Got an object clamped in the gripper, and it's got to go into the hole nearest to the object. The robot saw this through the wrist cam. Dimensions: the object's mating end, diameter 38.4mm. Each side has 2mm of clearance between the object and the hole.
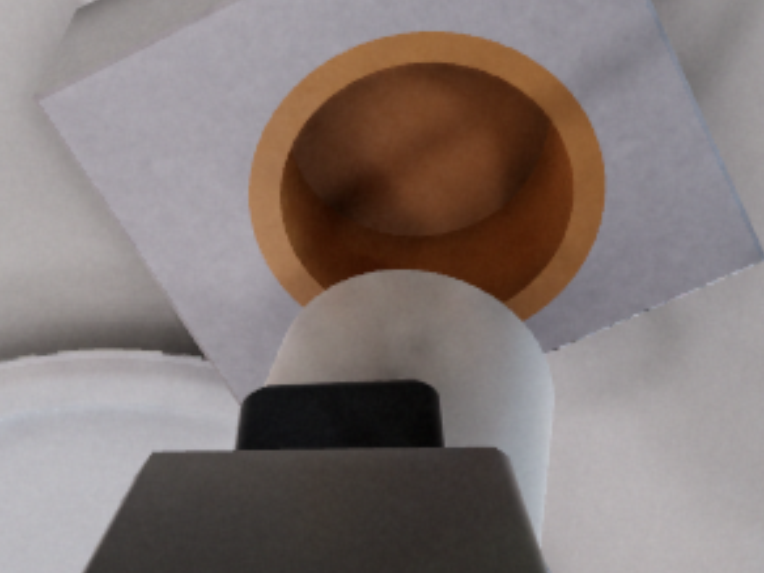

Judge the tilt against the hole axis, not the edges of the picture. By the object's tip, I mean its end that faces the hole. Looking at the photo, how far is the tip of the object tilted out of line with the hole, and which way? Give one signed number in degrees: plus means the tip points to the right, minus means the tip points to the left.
11°
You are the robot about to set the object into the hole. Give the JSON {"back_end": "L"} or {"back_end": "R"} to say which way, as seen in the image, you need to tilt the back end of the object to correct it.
{"back_end": "R"}
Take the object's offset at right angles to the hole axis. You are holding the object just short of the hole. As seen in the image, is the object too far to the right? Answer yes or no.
No
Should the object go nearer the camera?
Yes
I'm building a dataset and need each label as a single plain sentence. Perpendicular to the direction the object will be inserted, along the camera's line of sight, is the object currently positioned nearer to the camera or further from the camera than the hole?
It is positioned further from the camera.
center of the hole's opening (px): [427, 198]
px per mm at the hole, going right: 6.9
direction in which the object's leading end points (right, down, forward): [0.18, -0.43, 0.88]
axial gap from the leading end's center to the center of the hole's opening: 19.6 mm
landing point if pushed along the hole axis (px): [408, 311]
